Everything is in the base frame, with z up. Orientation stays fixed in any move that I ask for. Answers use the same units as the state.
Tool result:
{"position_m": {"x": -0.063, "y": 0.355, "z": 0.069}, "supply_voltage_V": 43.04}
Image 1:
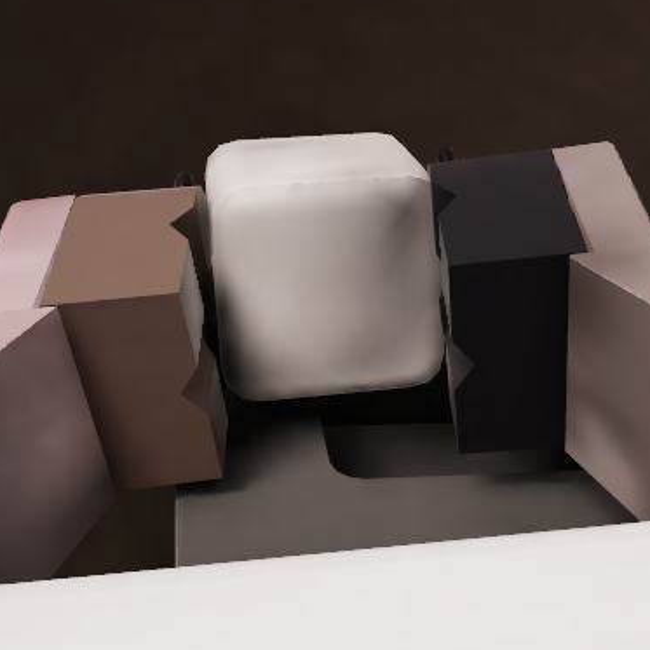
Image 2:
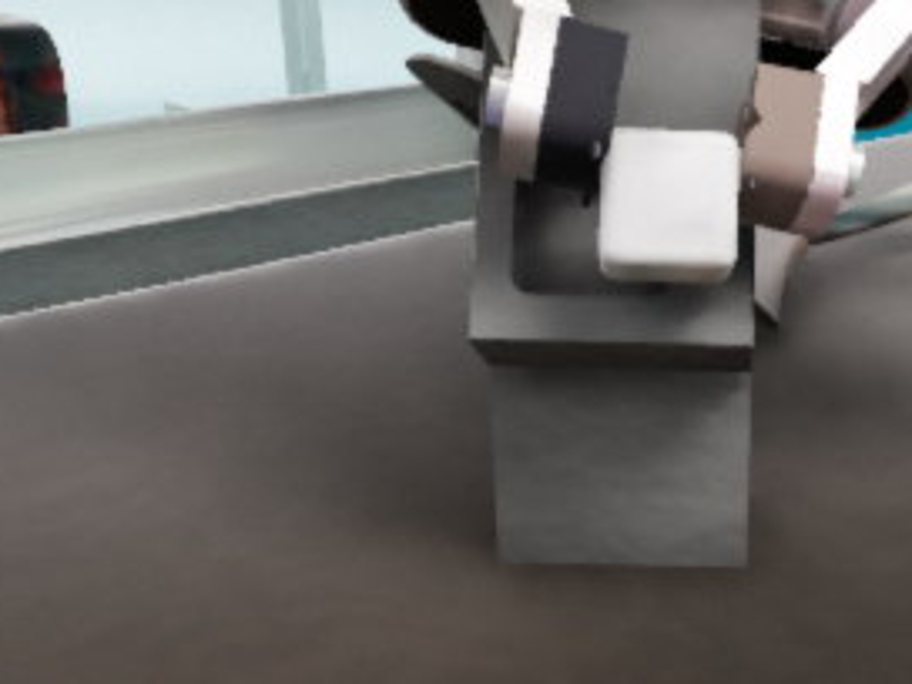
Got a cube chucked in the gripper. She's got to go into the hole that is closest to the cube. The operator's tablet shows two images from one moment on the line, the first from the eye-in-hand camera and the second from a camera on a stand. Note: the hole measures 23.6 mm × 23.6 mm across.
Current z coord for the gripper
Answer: 0.069
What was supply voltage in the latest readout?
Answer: 43.04 V
